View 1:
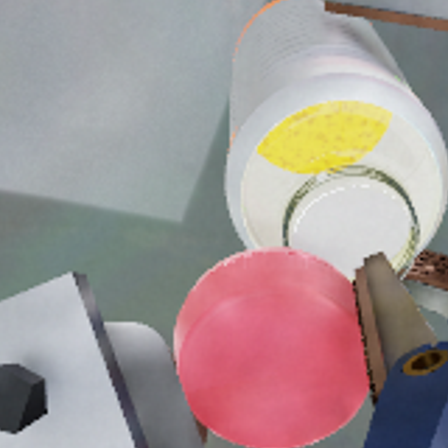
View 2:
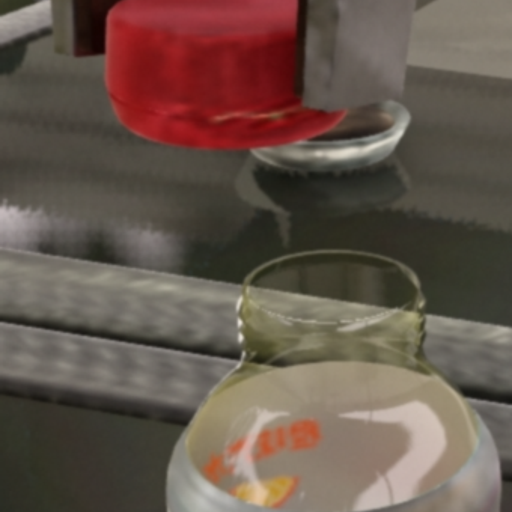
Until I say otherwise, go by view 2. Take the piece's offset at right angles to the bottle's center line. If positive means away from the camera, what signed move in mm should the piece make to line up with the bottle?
-13.3 mm

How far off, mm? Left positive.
14.8 mm
